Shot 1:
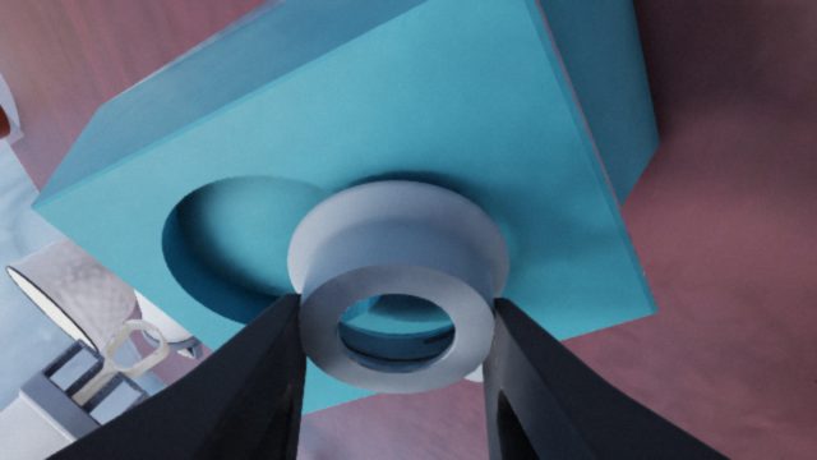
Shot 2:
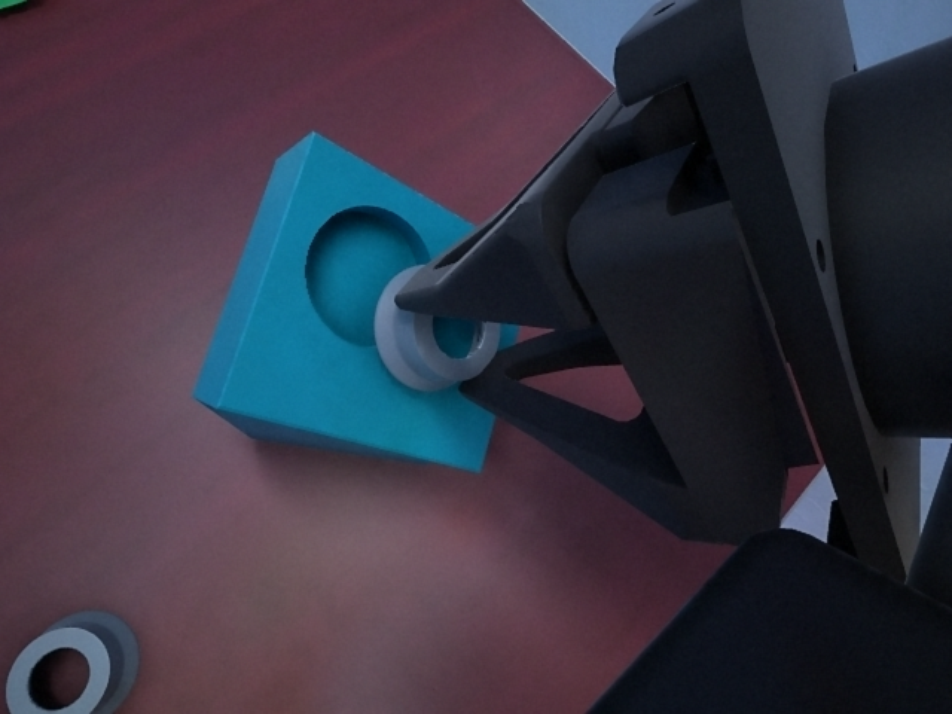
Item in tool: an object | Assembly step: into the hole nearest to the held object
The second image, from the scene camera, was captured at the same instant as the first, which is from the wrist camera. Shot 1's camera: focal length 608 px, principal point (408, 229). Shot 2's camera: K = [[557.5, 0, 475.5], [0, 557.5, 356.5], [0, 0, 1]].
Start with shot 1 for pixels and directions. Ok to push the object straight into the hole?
Not yet. Tilt the object's tail end 3° away from the camera, pivoting on its leading end. Shift the object 21.3 mm left and 6.0 mm away from the camera. Then slide it straight in.
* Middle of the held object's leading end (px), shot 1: (398, 268)
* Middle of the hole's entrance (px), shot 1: (277, 263)
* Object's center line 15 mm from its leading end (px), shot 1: (396, 335)
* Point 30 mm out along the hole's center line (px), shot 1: (243, 414)
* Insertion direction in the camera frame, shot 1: [0.01, -0.69, 0.72]
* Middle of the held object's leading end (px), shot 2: (429, 328)
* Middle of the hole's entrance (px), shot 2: (374, 277)
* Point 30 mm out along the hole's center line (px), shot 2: (430, 268)
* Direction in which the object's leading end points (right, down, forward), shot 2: [-0.63, 0.00, 0.78]
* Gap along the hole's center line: 3.2 mm
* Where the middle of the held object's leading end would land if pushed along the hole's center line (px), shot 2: (424, 328)
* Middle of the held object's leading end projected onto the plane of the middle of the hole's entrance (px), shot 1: (399, 255)
